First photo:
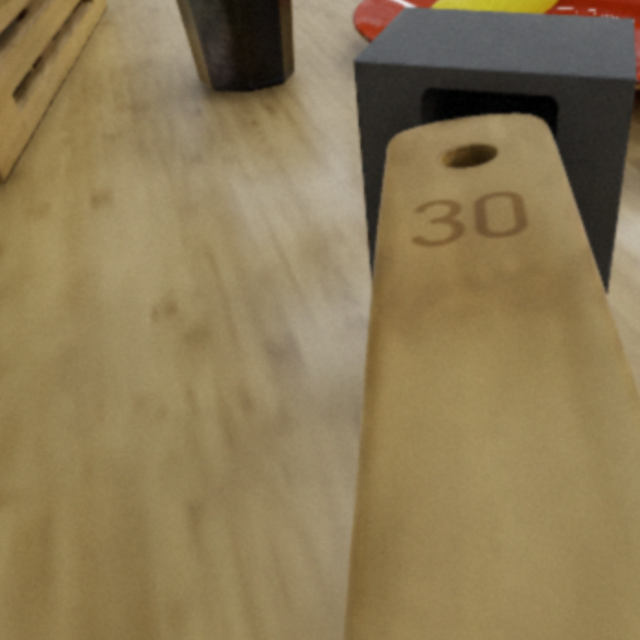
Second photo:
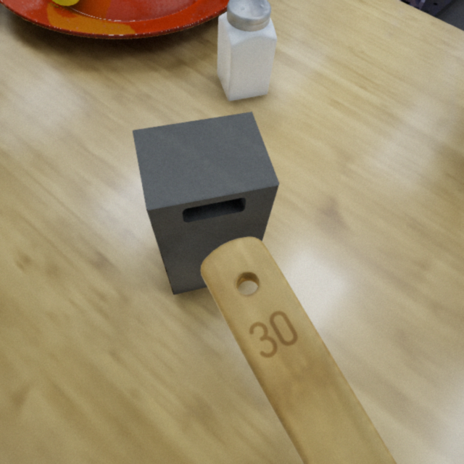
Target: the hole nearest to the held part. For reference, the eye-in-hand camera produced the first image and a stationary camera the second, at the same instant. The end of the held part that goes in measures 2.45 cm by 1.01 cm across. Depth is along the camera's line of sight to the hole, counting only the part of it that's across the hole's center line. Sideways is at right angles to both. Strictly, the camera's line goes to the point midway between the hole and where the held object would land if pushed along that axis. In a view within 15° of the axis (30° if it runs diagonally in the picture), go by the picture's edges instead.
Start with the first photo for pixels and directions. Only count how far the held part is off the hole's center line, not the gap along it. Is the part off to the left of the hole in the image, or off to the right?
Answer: It's off to the left.
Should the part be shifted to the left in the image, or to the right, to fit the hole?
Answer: It should be shifted to the right.
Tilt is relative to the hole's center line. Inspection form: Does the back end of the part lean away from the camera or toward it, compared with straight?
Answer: The back end leans 6° toward the camera.
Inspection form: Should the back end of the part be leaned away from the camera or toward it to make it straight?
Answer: The back end should be leaned 6° away from the camera.
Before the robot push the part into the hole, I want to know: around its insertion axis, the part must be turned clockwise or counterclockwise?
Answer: Clockwise
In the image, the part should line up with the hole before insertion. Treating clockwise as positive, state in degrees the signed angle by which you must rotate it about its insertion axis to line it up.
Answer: +8°
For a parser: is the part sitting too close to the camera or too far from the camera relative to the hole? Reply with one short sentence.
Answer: It is too close to the camera.
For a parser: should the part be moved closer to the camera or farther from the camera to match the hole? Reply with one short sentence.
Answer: It should be moved farther from the camera.
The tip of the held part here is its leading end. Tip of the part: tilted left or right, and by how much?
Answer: Left by 12°
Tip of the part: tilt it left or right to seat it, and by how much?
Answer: Right by 12°
